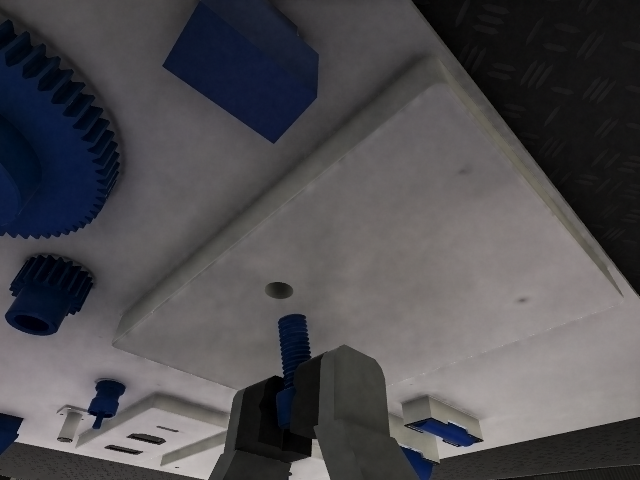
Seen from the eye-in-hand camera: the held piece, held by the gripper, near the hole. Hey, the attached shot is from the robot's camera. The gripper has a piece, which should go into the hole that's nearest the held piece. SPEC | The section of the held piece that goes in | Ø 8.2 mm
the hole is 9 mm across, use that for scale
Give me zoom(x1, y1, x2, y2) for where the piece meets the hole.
zoom(240, 230, 400, 390)
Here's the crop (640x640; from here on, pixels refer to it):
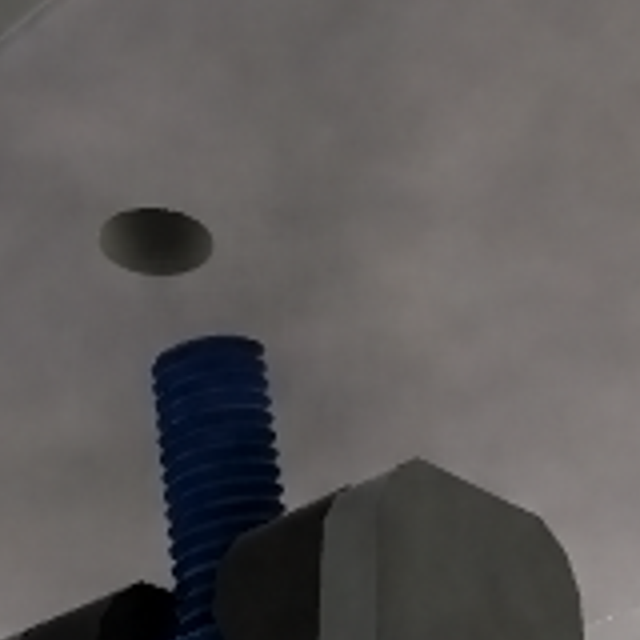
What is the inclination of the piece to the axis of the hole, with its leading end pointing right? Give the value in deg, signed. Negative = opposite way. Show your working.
Leading end at (207, 355)
10 mm back along its center line: (223, 492)
If it were straight, that would be at (198, 484)
The difference has a component of 26.7 px right
At about 14.68 px/mm, that's 26.7 / 14.68 = 1.8 mm
Its rear end leans asin(1.8 / 10) = 10° that way, so its leading end points left
=> -10
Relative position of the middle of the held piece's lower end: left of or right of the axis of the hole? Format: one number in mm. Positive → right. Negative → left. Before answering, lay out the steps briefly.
Leading end at (207, 355), hole at (155, 244)
Gap along the axis ≈ 12.3 mm
Pushed straight in, it lands at (217, 216)
Its miss has a component of 59.7 px right
Scale that way ≈ 12.86 px/mm
Offset = 59.7 / 12.86 = 4.6 mm
=> 4.6
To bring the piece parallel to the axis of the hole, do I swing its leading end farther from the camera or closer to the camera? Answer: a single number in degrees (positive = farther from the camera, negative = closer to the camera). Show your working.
If it were straight, the piece would be seen about 59° from end-on
It's seen about 69° from end-on
Its rear end leans 69 - 59 = 10° farther from the camera, so its leading end points closer to the camera
=> 10
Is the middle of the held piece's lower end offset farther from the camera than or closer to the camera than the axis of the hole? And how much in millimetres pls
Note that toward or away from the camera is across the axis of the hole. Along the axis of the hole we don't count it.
closer, 4.4 mm
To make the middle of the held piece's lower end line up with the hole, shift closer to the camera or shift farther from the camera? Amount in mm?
farther, 4.4 mm
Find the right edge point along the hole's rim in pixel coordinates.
(212, 248)
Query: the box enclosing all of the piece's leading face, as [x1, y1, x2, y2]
[150, 333, 264, 376]
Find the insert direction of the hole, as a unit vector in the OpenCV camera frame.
[0.02, -0.74, 0.67]
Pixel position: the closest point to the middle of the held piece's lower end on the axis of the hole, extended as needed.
(141, 382)
